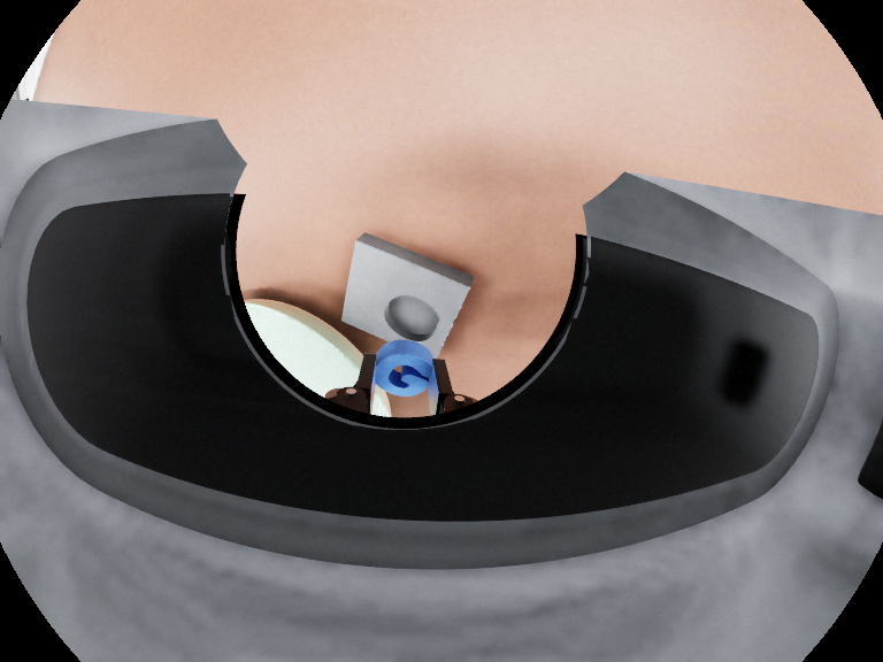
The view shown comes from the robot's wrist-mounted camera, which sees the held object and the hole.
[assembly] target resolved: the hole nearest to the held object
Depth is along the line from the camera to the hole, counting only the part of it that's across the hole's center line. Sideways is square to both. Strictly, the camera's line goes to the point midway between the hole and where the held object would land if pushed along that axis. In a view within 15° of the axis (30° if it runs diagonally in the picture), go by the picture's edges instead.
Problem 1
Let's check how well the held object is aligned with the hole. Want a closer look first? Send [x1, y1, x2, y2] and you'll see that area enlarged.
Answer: [360, 240, 510, 390]
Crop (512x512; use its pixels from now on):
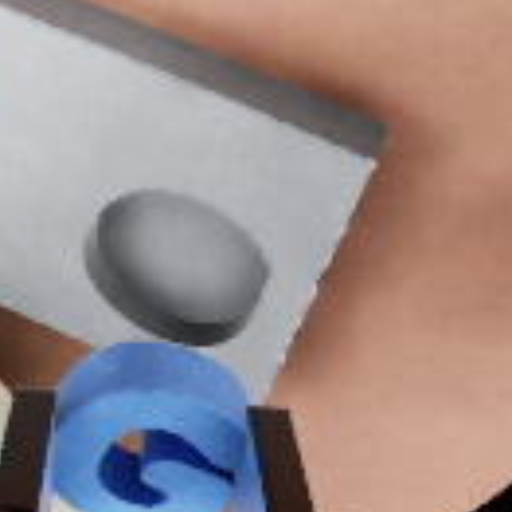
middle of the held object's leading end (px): (149, 412)
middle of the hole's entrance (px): (174, 268)
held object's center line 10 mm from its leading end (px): (148, 456)
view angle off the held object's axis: 42°
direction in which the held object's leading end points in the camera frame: [-0.07, -0.60, 0.79]
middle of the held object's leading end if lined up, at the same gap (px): (107, 392)
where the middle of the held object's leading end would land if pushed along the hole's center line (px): (210, 285)
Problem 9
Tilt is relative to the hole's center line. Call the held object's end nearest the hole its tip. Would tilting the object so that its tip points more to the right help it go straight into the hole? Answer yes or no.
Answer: yes
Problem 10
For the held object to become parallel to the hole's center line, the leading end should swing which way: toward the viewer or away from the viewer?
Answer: toward
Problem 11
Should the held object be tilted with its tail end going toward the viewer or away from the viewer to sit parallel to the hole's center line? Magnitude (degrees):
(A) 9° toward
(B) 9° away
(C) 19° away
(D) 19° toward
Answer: B
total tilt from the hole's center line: 18°
